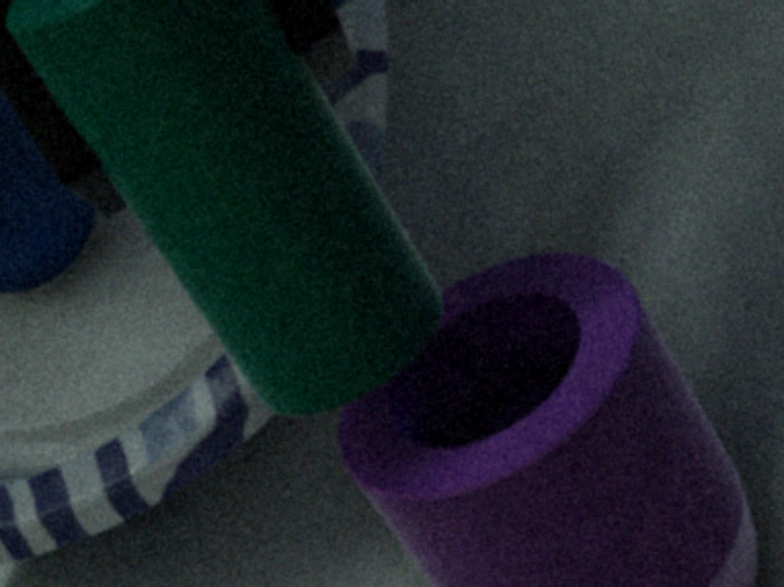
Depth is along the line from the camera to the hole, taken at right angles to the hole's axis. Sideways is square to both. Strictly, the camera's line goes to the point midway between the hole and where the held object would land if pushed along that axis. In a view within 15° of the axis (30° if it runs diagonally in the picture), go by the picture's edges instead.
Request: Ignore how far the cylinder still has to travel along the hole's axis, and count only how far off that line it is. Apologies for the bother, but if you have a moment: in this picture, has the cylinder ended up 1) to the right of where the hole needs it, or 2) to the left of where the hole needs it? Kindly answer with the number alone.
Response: 2
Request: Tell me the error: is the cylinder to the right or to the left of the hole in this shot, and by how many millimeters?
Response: To the left, 13.2 millimeters
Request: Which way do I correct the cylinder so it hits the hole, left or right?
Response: right
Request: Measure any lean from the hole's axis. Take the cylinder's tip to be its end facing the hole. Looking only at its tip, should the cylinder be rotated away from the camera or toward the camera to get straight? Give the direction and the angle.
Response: Away from the camera, 5.8°
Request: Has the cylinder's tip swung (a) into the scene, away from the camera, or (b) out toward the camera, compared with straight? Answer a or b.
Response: b
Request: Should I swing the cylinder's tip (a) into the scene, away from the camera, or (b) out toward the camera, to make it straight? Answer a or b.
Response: a
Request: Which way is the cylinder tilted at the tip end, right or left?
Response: Left
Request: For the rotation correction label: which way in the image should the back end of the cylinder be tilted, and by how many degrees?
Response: Left, 2.4°
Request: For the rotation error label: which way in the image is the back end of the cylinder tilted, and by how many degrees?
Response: Right, 2.4°
